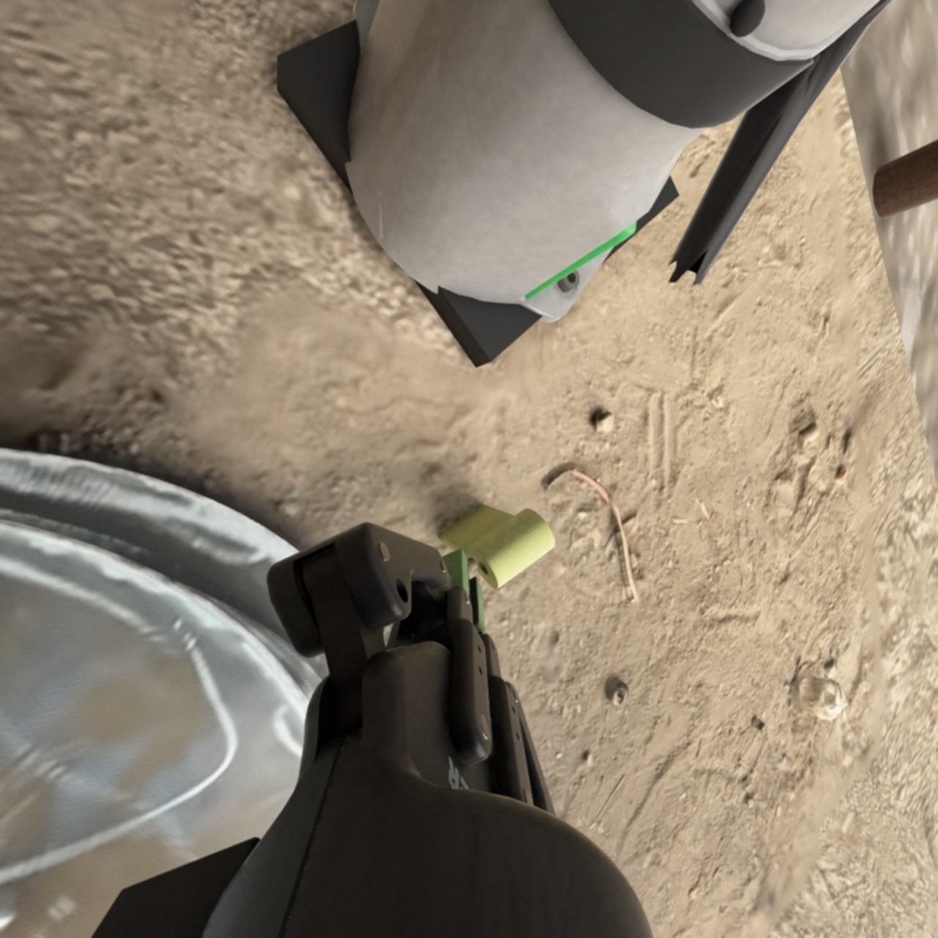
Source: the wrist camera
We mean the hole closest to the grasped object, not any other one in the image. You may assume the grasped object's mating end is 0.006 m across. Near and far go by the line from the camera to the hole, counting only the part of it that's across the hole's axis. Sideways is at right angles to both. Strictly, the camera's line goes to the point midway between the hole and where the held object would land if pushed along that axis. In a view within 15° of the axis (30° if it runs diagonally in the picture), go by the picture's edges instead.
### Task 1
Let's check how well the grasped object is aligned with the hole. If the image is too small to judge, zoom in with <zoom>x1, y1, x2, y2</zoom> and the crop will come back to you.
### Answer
<zoom>430, 510, 530, 610</zoom>
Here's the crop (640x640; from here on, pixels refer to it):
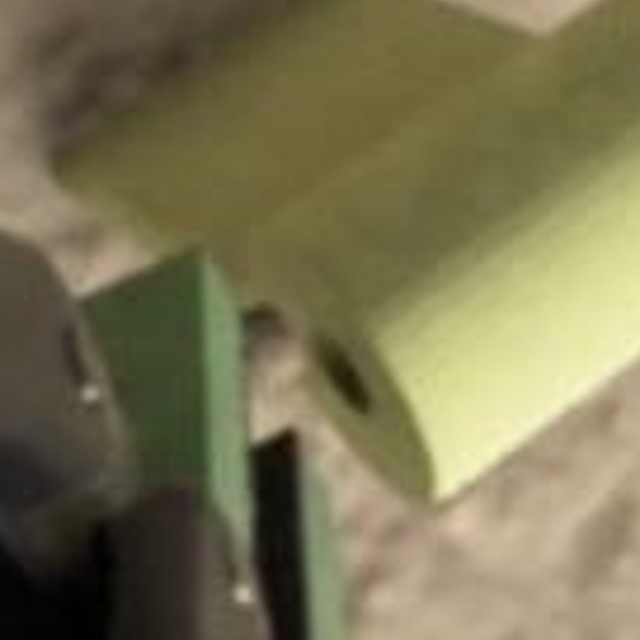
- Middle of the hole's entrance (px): (338, 369)
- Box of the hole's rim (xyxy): [304, 321, 372, 417]
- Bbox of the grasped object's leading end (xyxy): [263, 298, 308, 367]
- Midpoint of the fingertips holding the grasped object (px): (132, 437)
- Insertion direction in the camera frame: [0.81, -0.48, 0.35]
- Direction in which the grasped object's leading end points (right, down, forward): [0.83, -0.47, 0.31]
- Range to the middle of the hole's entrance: 21.1 cm
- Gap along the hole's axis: 2.5 mm
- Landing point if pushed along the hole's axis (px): (311, 315)
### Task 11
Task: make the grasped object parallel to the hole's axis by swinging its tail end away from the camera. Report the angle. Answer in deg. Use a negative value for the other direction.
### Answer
-3
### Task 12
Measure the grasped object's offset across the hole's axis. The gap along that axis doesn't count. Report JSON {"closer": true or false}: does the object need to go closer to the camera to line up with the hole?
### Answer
{"closer": false}
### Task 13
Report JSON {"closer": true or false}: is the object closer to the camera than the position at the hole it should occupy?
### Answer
{"closer": true}
